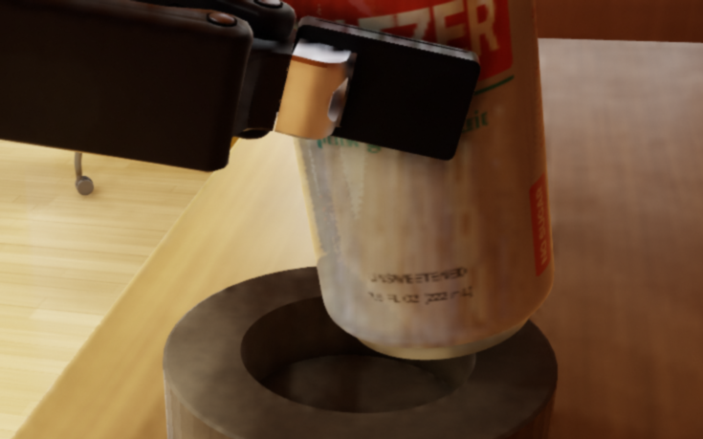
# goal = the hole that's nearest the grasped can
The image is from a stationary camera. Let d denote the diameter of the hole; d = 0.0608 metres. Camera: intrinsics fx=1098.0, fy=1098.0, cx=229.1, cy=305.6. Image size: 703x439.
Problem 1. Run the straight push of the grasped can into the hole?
No. Tilt the grasped can's back end 10° to the right and 2° away from the viewer, pivoting on its leading end. Move the grasped can 20.8 mm to the left and 3.9 mm toward the viewer. Then slide it straight in.
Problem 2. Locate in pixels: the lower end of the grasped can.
[440, 311]
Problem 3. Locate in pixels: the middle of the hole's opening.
[356, 348]
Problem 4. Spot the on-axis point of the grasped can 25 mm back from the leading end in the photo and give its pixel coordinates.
[428, 225]
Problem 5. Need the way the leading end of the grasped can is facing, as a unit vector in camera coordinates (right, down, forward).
[0.20, 0.86, 0.47]
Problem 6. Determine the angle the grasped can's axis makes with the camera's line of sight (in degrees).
60
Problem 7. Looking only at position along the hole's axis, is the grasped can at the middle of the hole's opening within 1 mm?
no
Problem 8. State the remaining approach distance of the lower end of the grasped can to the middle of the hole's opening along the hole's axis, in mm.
9.9 mm
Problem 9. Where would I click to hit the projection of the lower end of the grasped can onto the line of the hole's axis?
[357, 314]
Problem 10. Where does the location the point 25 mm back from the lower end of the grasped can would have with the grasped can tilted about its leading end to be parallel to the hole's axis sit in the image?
[446, 222]
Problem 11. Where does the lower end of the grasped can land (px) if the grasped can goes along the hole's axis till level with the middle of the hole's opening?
[437, 345]
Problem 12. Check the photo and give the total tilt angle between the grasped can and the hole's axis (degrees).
10
